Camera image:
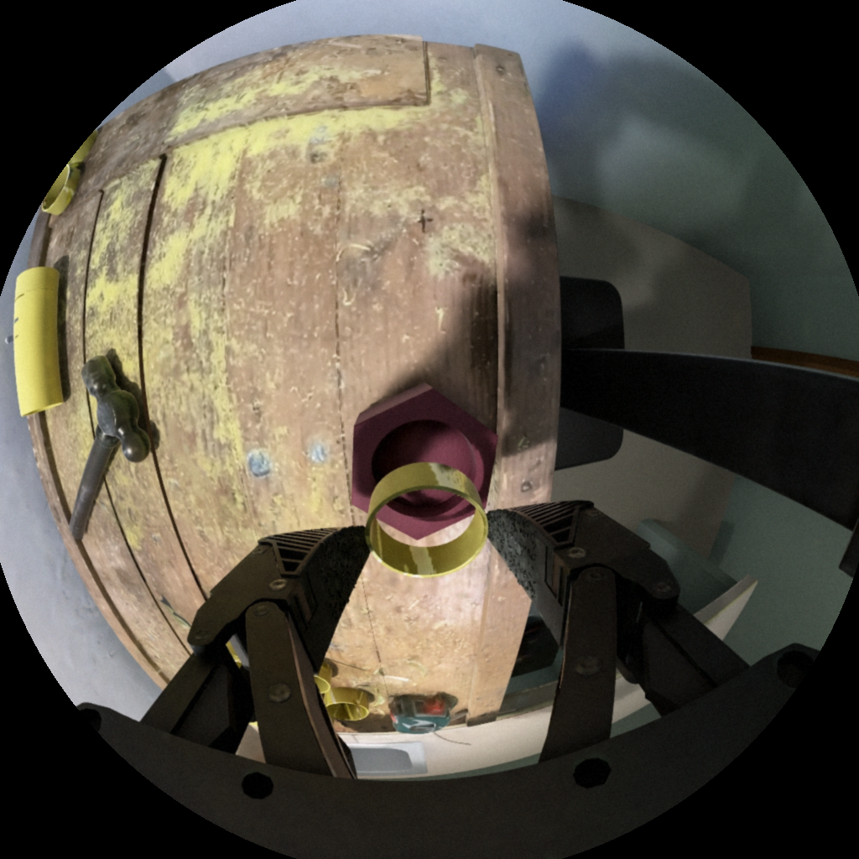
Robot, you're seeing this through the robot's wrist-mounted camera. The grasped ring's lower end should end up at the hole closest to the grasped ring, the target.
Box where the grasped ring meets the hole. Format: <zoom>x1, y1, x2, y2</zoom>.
<zoom>320, 450, 530, 660</zoom>
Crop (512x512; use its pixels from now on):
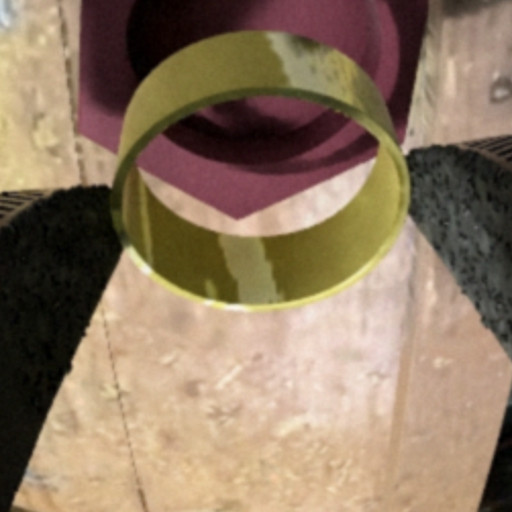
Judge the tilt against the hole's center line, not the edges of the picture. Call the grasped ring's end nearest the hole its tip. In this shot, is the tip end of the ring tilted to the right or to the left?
It's tilted to the right.
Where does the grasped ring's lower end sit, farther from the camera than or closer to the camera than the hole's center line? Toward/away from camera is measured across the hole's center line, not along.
Farther
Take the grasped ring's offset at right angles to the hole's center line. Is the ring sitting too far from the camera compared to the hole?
Yes
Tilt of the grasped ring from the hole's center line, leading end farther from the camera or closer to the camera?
Closer
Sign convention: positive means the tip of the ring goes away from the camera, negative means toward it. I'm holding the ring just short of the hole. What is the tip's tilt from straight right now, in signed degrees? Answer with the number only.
-6
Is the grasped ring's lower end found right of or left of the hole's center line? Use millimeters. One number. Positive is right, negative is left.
-5
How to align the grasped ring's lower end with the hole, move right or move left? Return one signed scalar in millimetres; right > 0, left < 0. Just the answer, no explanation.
5
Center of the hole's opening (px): (255, 53)
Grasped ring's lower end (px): (257, 144)
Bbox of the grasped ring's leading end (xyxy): [122, 28, 388, 239]
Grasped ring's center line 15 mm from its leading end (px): (261, 194)
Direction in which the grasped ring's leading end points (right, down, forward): [-0.06, -0.37, 0.93]
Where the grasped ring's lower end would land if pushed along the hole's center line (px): (244, 94)
